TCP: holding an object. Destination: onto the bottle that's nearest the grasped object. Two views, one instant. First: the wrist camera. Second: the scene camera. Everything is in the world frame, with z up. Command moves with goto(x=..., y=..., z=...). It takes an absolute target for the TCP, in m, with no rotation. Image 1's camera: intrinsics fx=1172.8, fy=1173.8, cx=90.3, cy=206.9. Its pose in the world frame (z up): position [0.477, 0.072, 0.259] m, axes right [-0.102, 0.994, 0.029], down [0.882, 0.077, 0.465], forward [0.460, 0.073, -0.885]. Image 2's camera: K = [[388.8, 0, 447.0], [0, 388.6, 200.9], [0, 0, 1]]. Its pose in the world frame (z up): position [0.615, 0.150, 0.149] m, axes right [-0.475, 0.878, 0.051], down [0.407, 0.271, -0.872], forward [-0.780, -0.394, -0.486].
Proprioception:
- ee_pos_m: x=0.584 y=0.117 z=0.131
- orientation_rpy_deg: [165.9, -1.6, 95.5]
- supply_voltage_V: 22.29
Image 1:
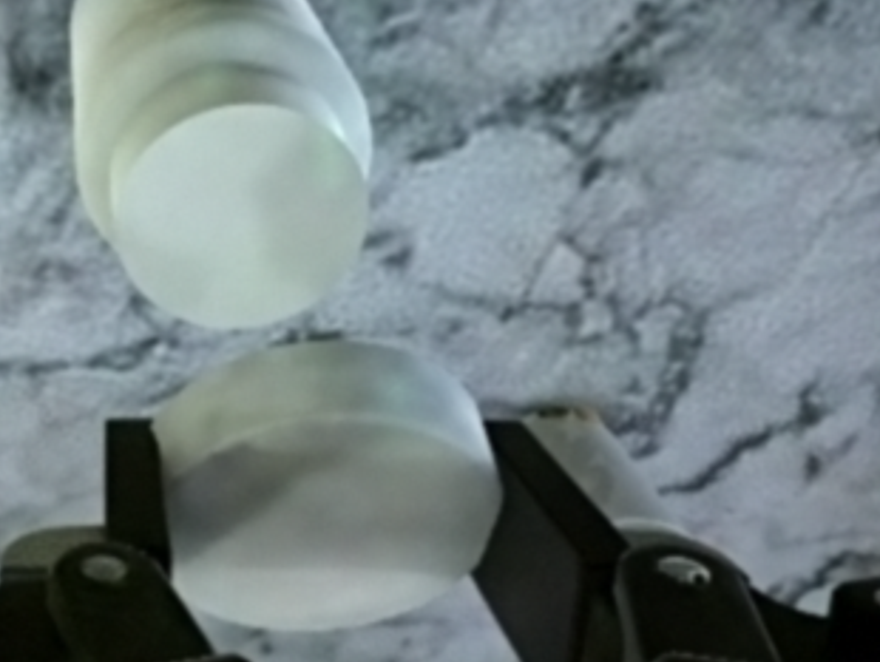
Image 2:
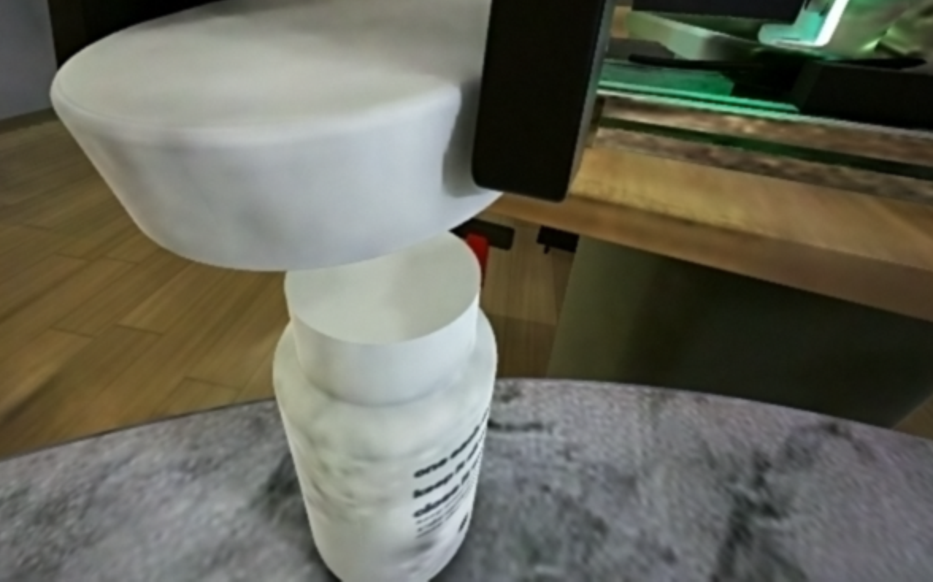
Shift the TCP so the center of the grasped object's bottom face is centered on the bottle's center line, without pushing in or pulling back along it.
goto(x=0.567, y=0.110, z=0.131)

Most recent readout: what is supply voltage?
22.29 V
